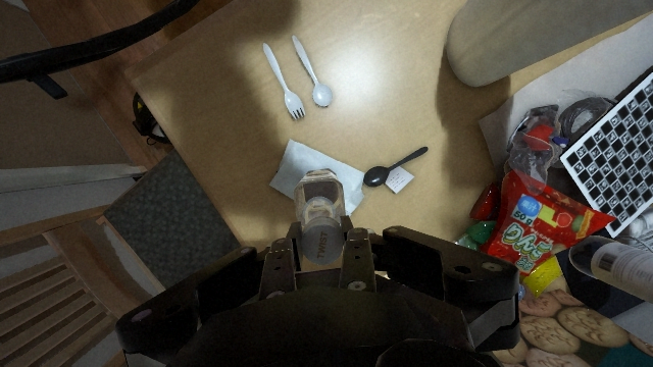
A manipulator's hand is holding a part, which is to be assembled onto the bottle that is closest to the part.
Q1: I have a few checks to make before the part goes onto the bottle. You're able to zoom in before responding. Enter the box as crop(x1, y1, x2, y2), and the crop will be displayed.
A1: crop(280, 180, 390, 290)
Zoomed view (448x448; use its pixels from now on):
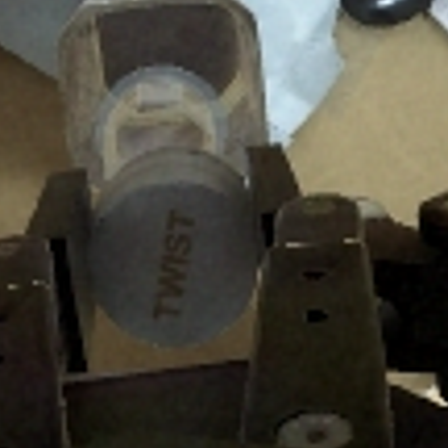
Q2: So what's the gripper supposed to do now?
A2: Tilt the part's rear end 4° away from the camera, pivoting on its leading end. Move the part 4 mm left and 6 mm toward the camera. Then guide it straight on.
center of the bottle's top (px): [158, 156]
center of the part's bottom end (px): [175, 227]
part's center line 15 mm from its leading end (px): [175, 253]
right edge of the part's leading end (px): [258, 229]
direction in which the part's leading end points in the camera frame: [-0.01, -0.07, 1.00]
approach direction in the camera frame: [-0.02, -0.14, 0.99]
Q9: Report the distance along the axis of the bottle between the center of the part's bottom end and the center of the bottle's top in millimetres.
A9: Hard to tell at this size: about 21 to 42 mm. A closer look would help.
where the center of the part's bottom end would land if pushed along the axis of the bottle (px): [175, 180]
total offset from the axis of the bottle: 7 mm
